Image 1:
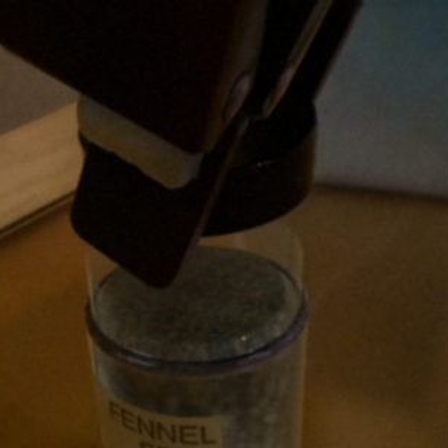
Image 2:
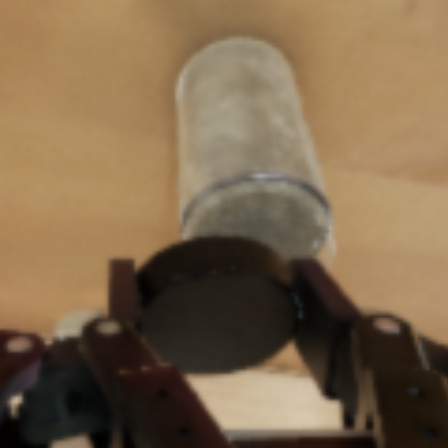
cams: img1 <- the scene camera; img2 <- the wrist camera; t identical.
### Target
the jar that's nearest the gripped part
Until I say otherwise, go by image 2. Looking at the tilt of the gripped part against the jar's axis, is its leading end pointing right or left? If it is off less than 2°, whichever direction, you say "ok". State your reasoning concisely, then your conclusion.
Leading end at (208, 293)
10 mm back along its center line: (214, 321)
If it were straight, that would be at (210, 322)
The difference has a component of 3.9 px right
At about 3.88 px/mm, that's 3.9 / 3.88 = 1.0 mm
Its rear end leans asin(1.0 / 10) = 6° that way, so its leading end points left
Final answer: left
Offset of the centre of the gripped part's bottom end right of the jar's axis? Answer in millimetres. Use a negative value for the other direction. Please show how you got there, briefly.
Leading end at (208, 293), jar at (258, 259)
Gap along the axis ≈ 8.8 mm
Pushed straight on, it lands at (207, 268)
Its miss has a component of 52.1 px left
Scale that way ≈ 3.65 px/mm
Offset = 52.1 / 3.65 = 14.3 mm
Final answer: -14.3
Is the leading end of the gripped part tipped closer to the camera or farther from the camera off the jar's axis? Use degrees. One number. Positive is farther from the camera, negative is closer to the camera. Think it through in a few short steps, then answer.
If it were straight, the gripped part would be seen about 51° from end-on
It's seen about 50° from end-on
Its rear end leans 51 - 50 = 1° closer to the camera, so its leading end points farther from the camera
Final answer: 1
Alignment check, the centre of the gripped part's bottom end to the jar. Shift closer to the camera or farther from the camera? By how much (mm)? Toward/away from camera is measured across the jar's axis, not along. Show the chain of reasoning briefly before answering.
Image 2: leading end at (208, 293), jar at (258, 259)
Image 1: leading end at (199, 175), jar at (192, 250)
Let g be the gap along the axis, d the offset away from image 2's camera, and s the offset to the right in image 2
s ≈ -14.3 mm
In image 2 it looks 7.5 mm out along the axis: 0.75 g + 0.66 d + 0.04 s = 7.5
In image 1 it looks 2.1 mm across the axis (right is positive): -0.96 d - 0.29 s = 2.1
Solving: g = 8.9 mm, d = 2.1 mm
Final answer: closer, 2.1 mm
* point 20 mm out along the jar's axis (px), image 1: (187, 148)
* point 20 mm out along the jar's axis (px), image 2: (267, 317)
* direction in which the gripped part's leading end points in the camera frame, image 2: [-0.02, -0.68, 0.73]
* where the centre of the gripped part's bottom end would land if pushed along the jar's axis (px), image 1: (201, 215)
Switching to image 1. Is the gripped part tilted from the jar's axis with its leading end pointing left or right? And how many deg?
right, 1°
